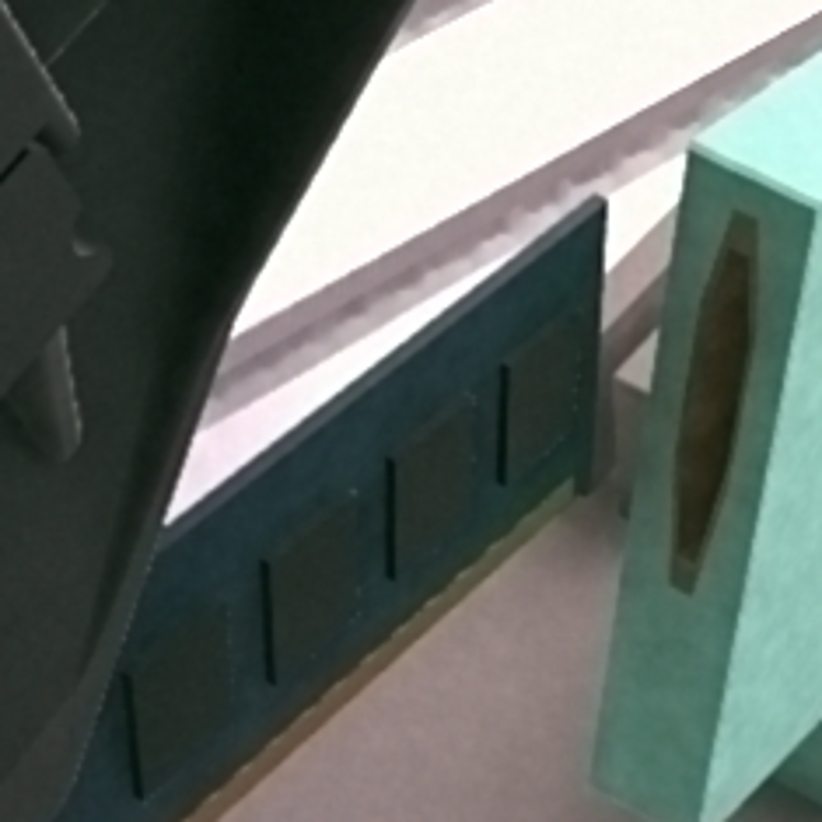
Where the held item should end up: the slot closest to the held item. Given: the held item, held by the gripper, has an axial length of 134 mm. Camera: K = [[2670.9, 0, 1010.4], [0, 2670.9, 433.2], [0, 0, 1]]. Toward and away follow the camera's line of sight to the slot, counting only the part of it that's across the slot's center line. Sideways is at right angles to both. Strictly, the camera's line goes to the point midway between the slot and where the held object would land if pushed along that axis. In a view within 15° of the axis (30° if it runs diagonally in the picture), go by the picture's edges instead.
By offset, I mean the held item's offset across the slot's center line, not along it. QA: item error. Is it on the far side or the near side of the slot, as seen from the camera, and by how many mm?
Far side, 3.1 mm
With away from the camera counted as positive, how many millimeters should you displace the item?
-3.1 mm
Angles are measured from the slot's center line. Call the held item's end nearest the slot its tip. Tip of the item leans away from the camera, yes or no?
No
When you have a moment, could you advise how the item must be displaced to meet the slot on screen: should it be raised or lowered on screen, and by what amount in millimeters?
Lowered, 10.0 mm
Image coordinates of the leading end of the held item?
[593, 344]
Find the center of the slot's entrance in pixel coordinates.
[711, 412]
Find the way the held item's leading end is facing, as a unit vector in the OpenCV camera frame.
[0.49, -0.53, 0.69]
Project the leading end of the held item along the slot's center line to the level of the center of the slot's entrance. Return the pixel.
[611, 331]
